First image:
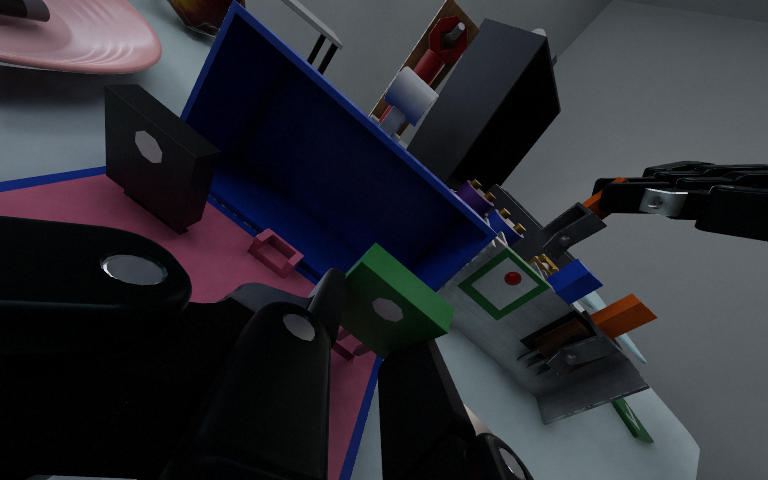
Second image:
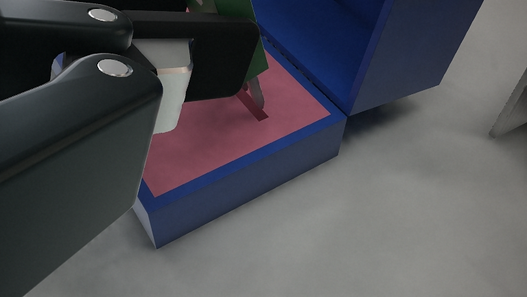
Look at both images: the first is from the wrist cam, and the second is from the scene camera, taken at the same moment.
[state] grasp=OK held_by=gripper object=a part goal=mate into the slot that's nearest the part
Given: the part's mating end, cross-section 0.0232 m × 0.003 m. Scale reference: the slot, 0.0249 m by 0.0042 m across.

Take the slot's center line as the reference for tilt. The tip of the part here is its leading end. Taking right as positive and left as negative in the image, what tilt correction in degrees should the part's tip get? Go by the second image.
-13.6°
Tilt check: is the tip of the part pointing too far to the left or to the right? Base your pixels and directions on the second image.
right
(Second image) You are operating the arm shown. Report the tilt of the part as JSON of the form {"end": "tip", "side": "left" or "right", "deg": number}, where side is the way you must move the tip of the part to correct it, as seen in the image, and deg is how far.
{"end": "tip", "side": "left", "deg": 13.6}
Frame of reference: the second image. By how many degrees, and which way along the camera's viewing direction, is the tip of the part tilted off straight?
7.8° away from the camera
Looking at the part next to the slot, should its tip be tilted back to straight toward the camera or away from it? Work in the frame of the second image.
Its tip should be tilted back toward the camera.
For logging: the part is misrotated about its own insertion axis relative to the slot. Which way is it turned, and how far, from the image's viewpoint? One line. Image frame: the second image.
clockwise 1.9 degrees
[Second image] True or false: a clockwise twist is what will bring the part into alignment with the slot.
False
